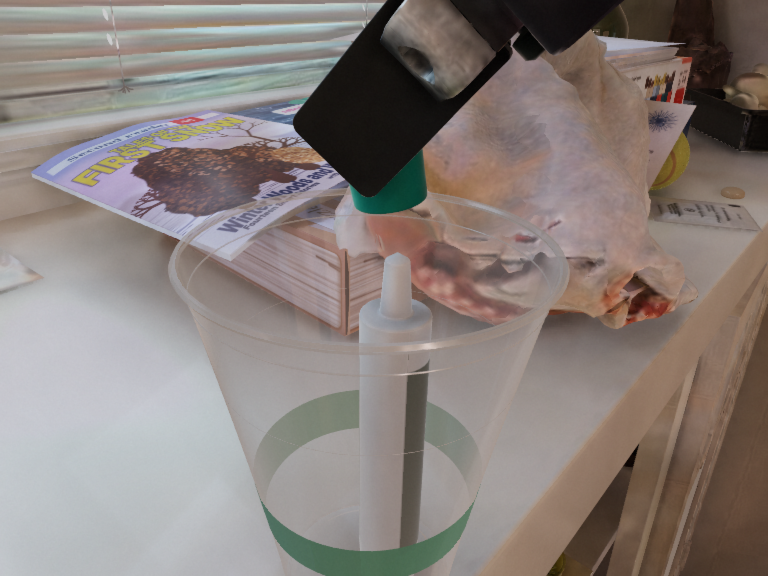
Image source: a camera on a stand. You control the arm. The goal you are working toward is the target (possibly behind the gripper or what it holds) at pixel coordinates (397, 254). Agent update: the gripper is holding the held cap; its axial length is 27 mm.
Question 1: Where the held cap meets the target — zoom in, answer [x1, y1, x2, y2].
[340, 170, 450, 280]
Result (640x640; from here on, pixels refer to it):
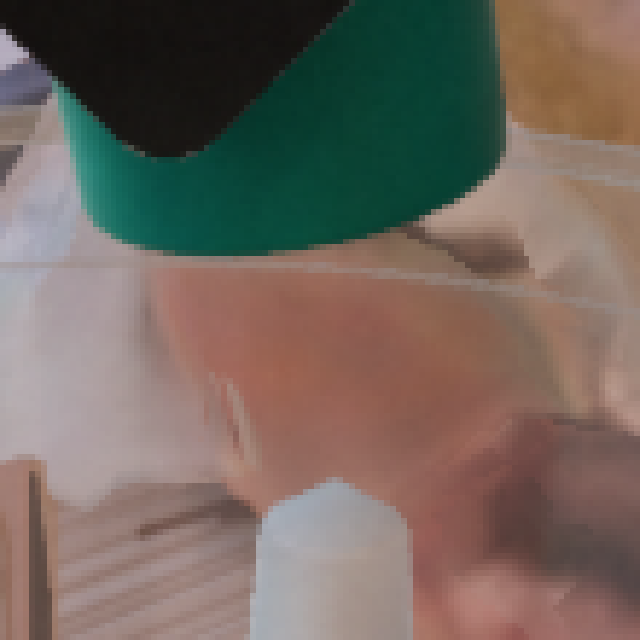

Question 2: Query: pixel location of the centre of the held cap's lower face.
(297,180)

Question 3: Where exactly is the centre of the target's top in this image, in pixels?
(335,491)

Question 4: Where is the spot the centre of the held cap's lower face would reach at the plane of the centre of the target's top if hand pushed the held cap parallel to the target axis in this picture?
(289,491)

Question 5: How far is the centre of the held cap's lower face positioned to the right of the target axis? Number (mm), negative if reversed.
-2

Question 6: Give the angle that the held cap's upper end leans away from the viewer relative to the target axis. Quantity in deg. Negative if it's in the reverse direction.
1

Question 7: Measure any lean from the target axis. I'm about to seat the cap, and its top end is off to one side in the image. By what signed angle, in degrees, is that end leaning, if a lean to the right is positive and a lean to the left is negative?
-11°

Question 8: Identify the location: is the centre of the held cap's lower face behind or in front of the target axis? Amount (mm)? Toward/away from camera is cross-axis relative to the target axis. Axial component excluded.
0 mm
